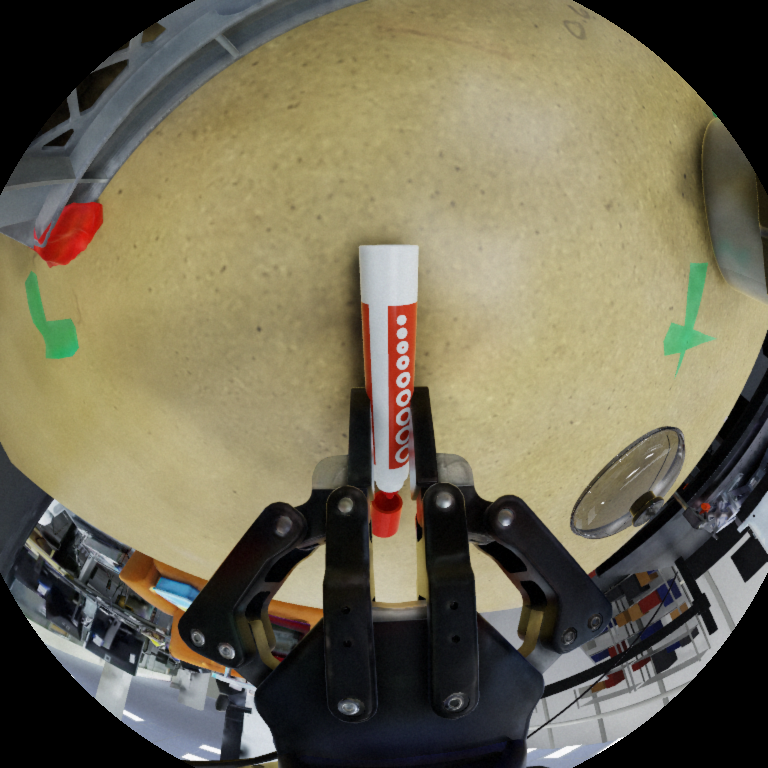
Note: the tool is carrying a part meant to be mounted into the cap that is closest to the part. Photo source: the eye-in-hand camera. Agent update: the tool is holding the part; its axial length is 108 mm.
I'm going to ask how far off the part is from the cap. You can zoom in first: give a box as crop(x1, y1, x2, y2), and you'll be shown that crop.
crop(310, 430, 440, 560)
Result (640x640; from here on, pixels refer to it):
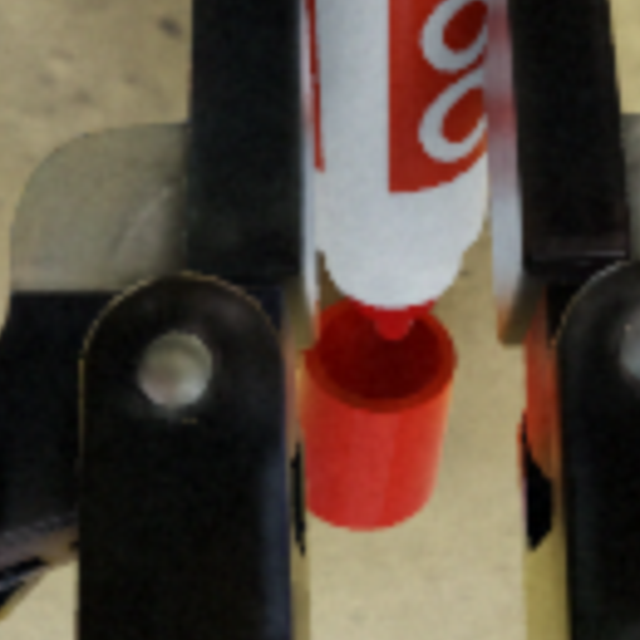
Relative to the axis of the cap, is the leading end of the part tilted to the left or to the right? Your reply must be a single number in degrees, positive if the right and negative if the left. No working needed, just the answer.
6
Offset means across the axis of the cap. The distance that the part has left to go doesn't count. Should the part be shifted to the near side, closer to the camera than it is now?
No
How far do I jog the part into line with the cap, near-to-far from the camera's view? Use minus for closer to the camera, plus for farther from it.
+6.9 mm
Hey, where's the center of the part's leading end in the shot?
(393,327)
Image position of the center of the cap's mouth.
(379,351)
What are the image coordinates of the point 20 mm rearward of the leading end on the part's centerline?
(393,180)
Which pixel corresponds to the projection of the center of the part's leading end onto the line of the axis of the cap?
(392,273)
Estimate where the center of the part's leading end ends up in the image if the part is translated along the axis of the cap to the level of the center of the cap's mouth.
(380,403)
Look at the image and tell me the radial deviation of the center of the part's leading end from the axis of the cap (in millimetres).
7.0
